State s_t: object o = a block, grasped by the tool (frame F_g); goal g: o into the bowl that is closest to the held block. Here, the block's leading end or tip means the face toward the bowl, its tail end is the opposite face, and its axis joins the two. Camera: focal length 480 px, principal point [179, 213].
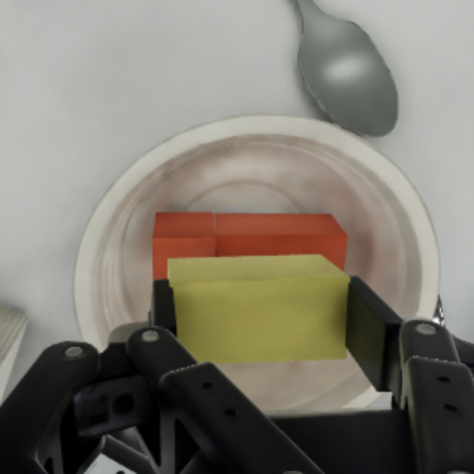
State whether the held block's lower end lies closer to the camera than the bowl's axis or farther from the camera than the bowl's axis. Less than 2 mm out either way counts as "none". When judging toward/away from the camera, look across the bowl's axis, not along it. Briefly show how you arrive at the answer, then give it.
Leading end at [244, 292], bowl at [256, 298]
Gap along the axis ≈ 14.3 mm
Pushed straight in, it lands at [239, 276]
Its miss has a component of 26.0 px closer to the camera
Scale that way ≈ 2.14 px/mm
Offset = 26.0 / 2.14 = 12.1 mm
So: Closer
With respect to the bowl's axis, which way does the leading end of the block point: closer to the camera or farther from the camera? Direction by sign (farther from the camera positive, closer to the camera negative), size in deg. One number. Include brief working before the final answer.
If it were straight, the block would be seen about 28° from end-on
It's seen about 22° from end-on
Its tail end leans 28 - 22 = 6° closer to the camera, so its leading end points farther from the camera
So: 6
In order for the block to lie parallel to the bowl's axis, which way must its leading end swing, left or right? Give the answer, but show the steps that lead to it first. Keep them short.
Leading end at [244, 292]
20 mm back along its center line: [254, 311]
If it were straight, that would be at [251, 318]
The difference has a component of 4.9 px right
At about 2.88 px/mm, that's 4.9 / 2.88 = 1.7 mm
Its tail end leans asin(1.7 / 20) = 5° that way, so its leading end points left
So: Right
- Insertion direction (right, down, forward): [0.00, -0.30, 0.95]
